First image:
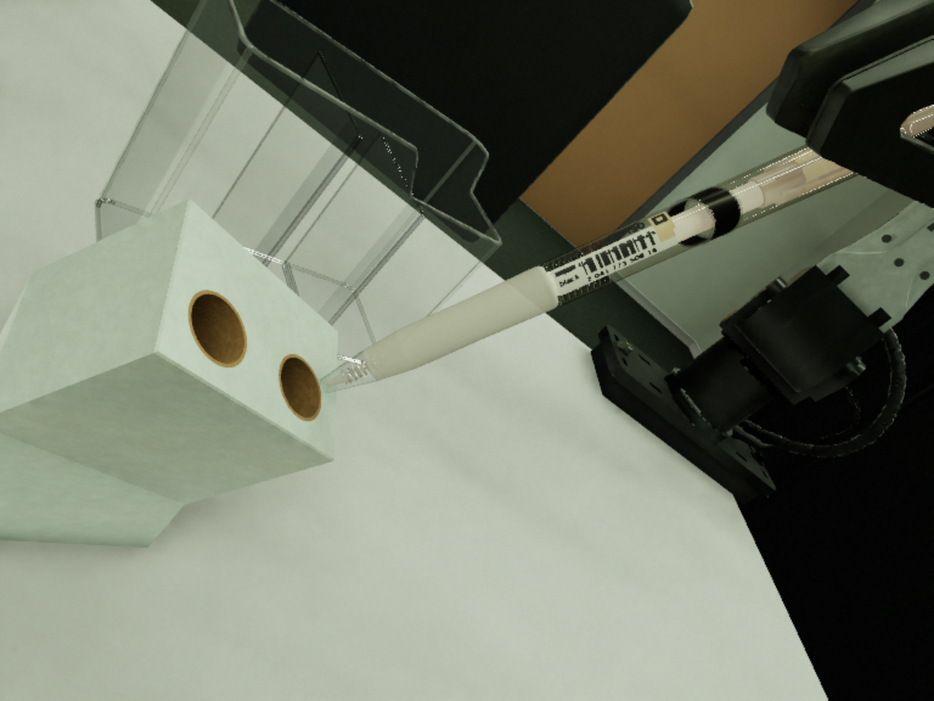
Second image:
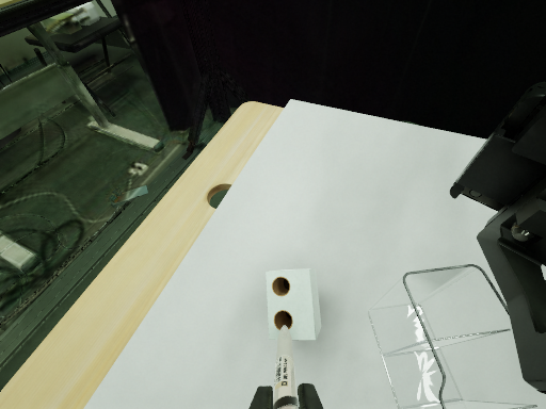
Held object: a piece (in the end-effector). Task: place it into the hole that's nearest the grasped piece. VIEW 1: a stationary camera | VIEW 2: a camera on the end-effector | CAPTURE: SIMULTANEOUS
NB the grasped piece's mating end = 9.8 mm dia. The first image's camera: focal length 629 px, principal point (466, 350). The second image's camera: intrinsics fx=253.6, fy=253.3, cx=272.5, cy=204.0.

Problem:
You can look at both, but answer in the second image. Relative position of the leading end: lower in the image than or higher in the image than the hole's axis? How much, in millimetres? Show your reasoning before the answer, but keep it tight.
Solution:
Leading end at (284, 327), hole at (283, 320)
Gap along the axis ≈ 2.8 mm
Pushed straight in, it lands at (285, 326)
Its miss has a component of 5.8 px toward the bottom of the picture
Scale that way ≈ 1.37 px/mm
Offset = 5.8 / 1.37 = 4.2 mm
Final answer: 4.2 mm lower
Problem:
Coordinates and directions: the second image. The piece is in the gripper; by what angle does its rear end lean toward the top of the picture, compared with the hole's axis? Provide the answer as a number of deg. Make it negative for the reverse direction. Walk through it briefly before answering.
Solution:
Leading end at (284, 327)
50 mm back along its center line: (285, 359)
If it were straight, that would be at (265, 347)
The difference has a component of 10.9 px toward the bottom of the picture
At about 1.89 px/mm, that's 10.9 / 1.89 = 5.8 mm
Its rear end leans asin(5.8 / 50) = 7° that way, so its leading end points toward the top of the picture
Final answer: -7
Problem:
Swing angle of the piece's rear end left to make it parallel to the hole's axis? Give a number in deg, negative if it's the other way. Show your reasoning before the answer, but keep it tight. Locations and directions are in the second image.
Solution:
Leading end at (284, 327)
50 mm back along its center line: (285, 359)
If it were straight, that would be at (265, 347)
The difference has a component of 18.6 px right
At about 1.66 px/mm, that's 18.6 / 1.66 = 11.2 mm
Its rear end leans asin(11.2 / 50) = 13° that way, so its leading end points left
Final answer: 13
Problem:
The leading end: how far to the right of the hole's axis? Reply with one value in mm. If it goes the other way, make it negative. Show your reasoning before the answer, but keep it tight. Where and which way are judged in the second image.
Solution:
Leading end at (284, 327), hole at (283, 320)
Gap along the axis ≈ 2.8 mm
Pushed straight in, it lands at (285, 326)
Its miss has a component of 2.2 px right
Scale that way ≈ 1.24 px/mm
Offset = 2.2 / 1.24 = 1.8 mm
Final answer: 1.8
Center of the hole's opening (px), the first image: (301, 387)
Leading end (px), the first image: (323, 386)
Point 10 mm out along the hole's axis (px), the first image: (338, 374)
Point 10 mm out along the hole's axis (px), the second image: (280, 323)
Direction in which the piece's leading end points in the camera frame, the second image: [0.04, 0.11, 0.99]
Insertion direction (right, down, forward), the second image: [0.27, 0.22, 0.94]
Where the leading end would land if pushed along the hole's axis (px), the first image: (312, 389)
